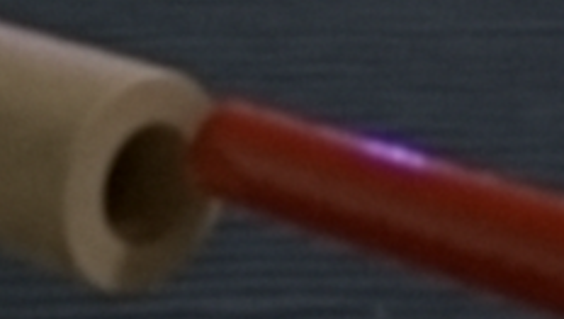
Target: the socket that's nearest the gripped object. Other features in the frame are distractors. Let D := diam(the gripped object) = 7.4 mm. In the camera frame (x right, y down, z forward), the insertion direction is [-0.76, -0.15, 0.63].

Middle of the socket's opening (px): [149, 184]
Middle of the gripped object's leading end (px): [222, 150]
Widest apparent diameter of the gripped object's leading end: 101 px
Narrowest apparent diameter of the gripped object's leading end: 67 px
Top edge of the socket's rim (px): [170, 122]
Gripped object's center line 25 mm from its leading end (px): [493, 237]
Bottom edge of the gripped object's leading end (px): [206, 199]
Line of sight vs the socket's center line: 46°
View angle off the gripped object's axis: 48°
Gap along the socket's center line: 2.6 mm
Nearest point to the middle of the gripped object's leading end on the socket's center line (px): [174, 192]
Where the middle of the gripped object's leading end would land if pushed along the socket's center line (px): [197, 143]

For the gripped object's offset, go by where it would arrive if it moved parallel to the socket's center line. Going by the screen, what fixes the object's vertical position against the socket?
Bring it lower

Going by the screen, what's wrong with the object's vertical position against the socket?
It's high

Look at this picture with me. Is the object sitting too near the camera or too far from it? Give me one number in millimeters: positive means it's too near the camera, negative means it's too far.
-3.5 mm

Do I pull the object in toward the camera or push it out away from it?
Pull it in toward the camera, 3.5 mm.

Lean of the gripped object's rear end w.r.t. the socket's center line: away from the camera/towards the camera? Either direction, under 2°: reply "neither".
neither

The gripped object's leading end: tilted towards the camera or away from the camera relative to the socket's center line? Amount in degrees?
0°

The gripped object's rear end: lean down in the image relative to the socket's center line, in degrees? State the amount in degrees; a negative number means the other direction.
0
